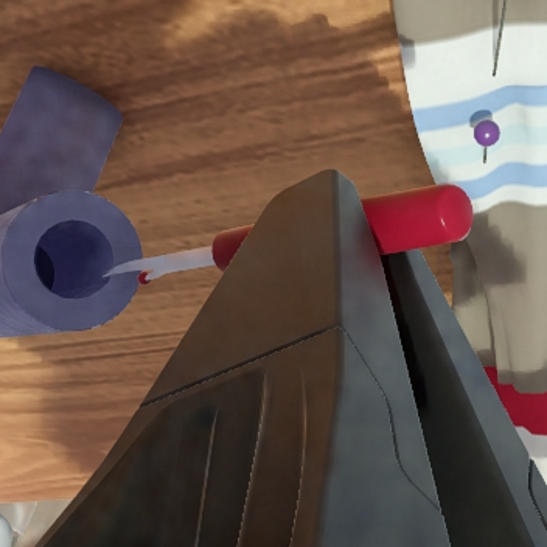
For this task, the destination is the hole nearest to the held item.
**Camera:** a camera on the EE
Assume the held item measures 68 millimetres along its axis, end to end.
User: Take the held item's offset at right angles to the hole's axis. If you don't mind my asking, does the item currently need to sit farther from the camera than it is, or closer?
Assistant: closer
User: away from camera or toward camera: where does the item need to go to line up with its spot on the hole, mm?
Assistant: toward camera, 3.1 mm
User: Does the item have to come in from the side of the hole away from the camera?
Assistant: Yes
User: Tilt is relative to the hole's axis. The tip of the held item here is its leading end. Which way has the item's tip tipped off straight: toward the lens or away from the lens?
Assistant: Toward the lens, by 18°.
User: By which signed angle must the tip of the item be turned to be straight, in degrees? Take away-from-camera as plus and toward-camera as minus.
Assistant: +18°
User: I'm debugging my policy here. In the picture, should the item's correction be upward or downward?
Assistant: Upward
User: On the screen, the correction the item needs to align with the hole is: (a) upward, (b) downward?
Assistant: (a) upward
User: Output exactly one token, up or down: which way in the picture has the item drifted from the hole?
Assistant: down
